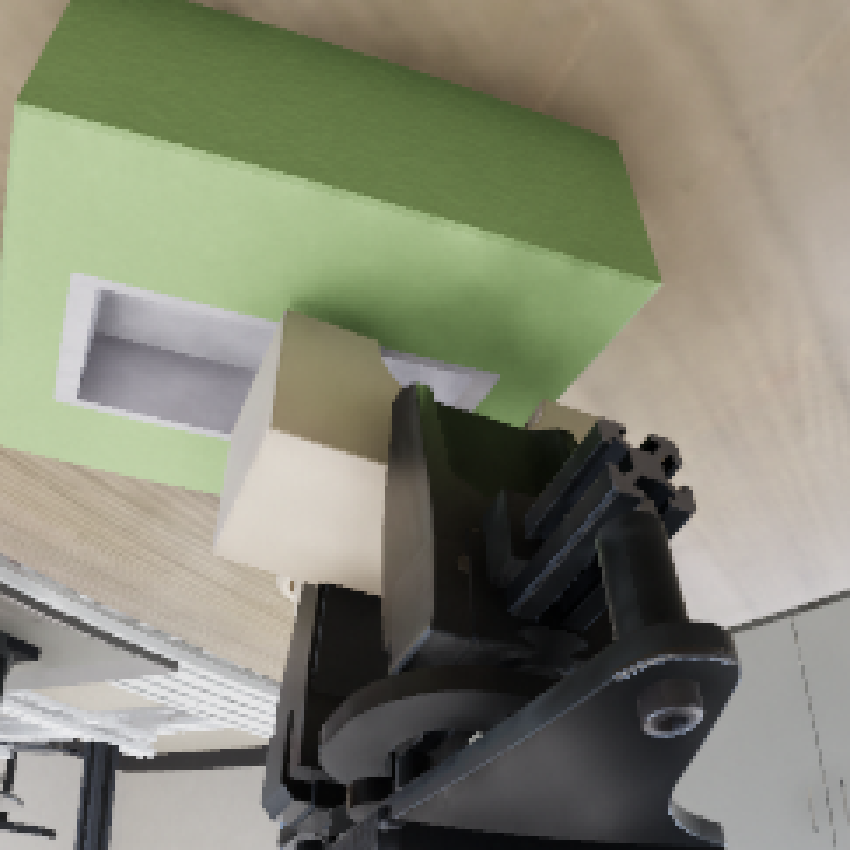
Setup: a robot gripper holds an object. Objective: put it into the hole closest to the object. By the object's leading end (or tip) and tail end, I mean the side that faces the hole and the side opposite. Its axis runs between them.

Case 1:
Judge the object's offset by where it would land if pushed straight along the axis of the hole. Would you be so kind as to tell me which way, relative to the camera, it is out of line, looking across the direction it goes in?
Toward the camera
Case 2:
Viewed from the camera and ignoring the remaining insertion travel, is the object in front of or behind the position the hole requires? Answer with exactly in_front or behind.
in_front
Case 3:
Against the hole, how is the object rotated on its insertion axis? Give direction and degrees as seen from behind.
Clockwise 1.6°
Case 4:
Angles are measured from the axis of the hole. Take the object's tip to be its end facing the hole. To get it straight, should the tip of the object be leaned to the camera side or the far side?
Lean it 15.2° to the camera side.
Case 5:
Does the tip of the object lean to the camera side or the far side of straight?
It leans to the far side, by 15.2°.
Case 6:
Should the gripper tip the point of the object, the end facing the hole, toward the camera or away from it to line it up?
Toward the camera
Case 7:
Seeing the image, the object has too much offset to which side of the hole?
The right
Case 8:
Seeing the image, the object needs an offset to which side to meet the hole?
The left
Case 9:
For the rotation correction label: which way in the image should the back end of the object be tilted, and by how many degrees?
Right, 1.9°
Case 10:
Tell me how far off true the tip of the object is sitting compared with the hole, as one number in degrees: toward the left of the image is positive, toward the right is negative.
-1.9°
